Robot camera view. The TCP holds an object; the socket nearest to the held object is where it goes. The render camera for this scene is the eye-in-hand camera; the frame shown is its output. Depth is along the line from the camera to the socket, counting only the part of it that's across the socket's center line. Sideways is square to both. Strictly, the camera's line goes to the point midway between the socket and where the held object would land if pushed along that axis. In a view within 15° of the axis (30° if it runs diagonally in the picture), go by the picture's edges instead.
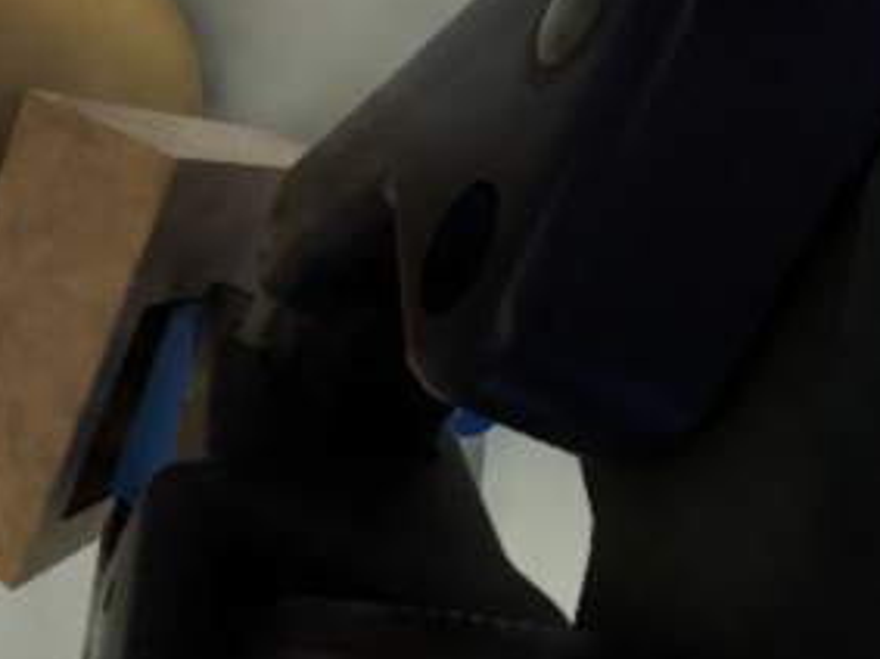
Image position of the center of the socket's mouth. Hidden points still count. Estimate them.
(137, 404)
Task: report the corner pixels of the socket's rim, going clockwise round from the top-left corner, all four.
(142, 307), (208, 293), (132, 486), (59, 525)
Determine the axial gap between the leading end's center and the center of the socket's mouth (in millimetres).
2
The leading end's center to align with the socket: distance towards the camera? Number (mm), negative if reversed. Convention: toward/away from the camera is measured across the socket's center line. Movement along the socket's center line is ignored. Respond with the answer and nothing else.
+2
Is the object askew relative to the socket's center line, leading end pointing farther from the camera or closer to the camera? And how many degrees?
3 deg farther
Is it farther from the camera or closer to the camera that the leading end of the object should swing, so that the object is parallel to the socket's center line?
closer
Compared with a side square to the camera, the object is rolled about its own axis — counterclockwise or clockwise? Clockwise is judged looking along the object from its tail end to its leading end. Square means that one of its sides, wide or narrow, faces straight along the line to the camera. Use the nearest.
counterclockwise
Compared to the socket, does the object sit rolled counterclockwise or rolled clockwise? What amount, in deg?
4 deg counterclockwise
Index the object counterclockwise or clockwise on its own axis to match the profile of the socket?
clockwise
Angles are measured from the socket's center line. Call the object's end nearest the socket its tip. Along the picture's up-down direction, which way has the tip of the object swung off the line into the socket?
Upward
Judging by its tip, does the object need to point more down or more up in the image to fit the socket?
down
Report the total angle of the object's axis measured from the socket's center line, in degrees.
3
